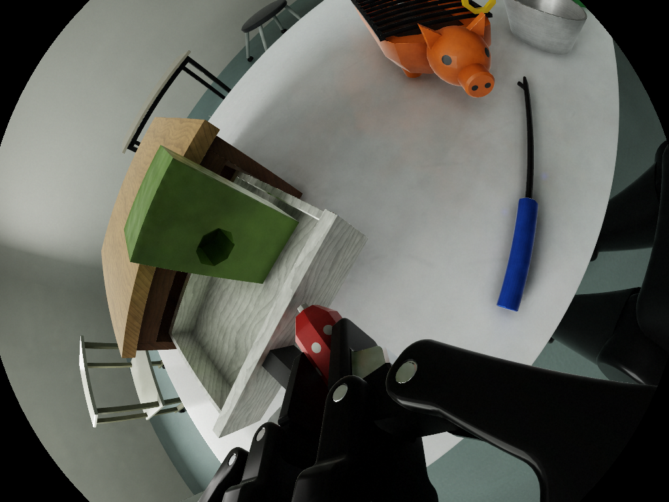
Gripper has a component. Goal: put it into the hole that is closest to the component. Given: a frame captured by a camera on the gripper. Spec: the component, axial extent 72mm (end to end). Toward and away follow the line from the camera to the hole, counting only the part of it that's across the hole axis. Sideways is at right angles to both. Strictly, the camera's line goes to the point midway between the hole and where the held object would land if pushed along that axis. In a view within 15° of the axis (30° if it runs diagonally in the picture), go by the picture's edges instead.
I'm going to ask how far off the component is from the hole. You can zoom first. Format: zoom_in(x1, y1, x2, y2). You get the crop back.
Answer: zoom_in(150, 160, 350, 360)
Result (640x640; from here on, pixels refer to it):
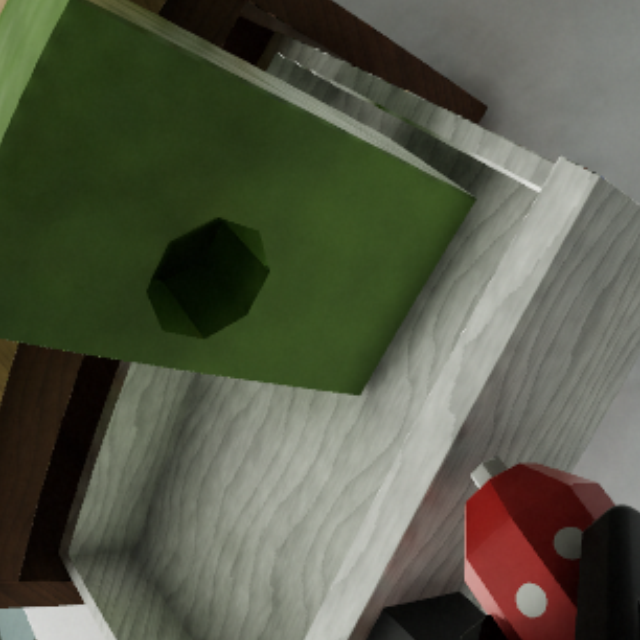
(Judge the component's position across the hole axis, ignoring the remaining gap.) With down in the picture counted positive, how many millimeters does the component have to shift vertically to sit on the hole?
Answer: 12 mm
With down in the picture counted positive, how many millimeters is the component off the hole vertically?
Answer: -12 mm
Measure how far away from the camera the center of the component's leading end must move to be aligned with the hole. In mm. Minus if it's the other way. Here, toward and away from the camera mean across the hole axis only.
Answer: -14
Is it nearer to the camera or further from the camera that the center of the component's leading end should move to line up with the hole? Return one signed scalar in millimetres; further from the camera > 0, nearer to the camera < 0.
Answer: -14
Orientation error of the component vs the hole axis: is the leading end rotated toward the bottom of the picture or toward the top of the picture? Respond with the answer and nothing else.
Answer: up
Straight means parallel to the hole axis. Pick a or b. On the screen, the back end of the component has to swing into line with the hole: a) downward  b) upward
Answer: b
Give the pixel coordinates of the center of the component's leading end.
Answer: [485, 467]
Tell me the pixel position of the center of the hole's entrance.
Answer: [210, 280]
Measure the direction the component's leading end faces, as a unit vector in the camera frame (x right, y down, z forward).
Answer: [-0.58, -0.68, 0.45]
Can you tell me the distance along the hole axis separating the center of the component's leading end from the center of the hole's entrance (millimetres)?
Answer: 55 mm
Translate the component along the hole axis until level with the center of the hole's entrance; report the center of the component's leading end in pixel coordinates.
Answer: [293, 279]
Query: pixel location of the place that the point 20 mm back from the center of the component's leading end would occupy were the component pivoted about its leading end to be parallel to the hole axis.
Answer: [583, 555]
